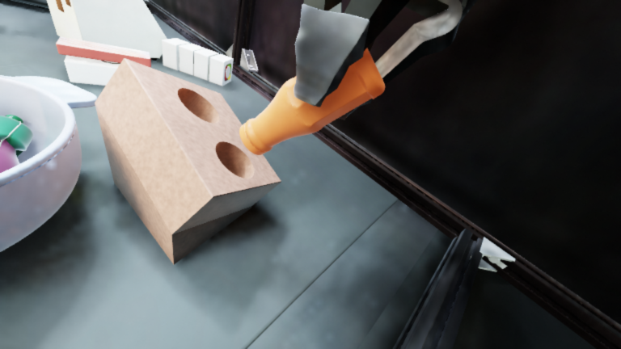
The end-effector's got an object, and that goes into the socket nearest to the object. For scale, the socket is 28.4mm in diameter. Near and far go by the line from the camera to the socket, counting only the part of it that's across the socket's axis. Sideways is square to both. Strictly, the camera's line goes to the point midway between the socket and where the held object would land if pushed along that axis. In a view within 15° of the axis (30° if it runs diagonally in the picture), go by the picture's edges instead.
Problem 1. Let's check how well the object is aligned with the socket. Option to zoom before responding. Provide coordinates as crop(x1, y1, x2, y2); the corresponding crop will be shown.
crop(180, 10, 390, 220)
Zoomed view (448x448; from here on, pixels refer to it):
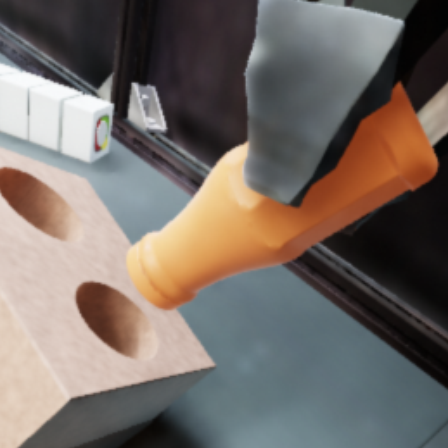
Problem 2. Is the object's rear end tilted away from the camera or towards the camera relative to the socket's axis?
towards
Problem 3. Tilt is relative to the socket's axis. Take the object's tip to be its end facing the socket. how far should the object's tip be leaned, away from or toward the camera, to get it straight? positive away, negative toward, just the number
-10°
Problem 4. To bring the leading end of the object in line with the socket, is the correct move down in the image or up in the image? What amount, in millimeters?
down, 2 mm
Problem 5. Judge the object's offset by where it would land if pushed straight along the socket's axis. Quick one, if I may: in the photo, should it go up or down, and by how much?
Down, 2 mm
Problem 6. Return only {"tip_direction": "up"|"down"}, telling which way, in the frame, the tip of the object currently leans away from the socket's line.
{"tip_direction": "up"}
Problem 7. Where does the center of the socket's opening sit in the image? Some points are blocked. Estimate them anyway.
[119, 320]
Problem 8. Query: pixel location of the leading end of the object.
[153, 278]
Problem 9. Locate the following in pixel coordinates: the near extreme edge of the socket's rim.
[99, 339]
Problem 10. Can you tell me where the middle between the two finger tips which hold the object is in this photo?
[293, 217]
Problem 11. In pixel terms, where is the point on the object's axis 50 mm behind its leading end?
[308, 178]
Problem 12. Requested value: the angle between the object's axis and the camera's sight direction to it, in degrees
57°
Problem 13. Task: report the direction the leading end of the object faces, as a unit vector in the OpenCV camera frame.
[-0.82, 0.40, 0.42]
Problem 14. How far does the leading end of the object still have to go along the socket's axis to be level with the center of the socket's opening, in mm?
17 mm
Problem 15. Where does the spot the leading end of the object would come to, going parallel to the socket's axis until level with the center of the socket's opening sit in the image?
[113, 316]
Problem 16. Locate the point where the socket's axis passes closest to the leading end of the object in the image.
[159, 282]
